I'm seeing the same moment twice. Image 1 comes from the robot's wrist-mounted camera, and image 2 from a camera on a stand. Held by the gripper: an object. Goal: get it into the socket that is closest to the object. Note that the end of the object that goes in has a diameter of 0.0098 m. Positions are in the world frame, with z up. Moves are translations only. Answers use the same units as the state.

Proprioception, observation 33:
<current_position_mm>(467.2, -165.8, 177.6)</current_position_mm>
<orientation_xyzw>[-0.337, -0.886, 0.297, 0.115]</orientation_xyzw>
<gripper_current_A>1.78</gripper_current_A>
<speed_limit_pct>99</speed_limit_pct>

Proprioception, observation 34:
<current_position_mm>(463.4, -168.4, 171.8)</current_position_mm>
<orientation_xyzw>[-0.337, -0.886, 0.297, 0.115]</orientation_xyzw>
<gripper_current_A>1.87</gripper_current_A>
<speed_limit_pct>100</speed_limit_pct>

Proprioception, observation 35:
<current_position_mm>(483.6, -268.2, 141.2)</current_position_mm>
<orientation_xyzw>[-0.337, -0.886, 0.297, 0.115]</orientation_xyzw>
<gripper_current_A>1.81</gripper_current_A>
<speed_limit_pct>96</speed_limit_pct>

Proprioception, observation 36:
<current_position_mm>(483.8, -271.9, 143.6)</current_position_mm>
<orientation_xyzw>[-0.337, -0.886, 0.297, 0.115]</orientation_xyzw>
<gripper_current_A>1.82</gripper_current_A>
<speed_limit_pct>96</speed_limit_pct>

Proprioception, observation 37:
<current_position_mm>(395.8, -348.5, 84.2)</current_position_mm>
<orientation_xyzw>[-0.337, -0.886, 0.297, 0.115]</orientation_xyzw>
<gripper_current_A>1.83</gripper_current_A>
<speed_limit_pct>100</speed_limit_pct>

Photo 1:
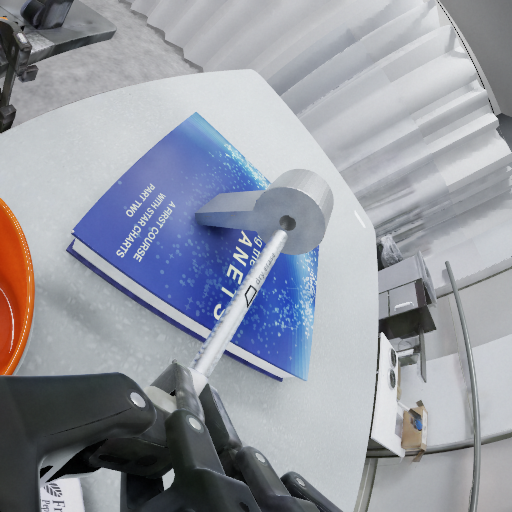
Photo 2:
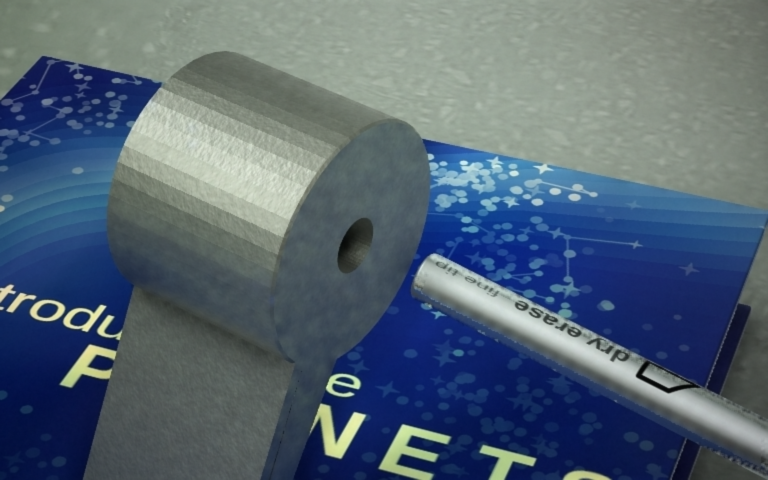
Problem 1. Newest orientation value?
[-0.337, -0.886, 0.297, 0.115]
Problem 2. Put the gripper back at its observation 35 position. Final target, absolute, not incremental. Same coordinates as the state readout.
(483.6, -268.2, 141.2)
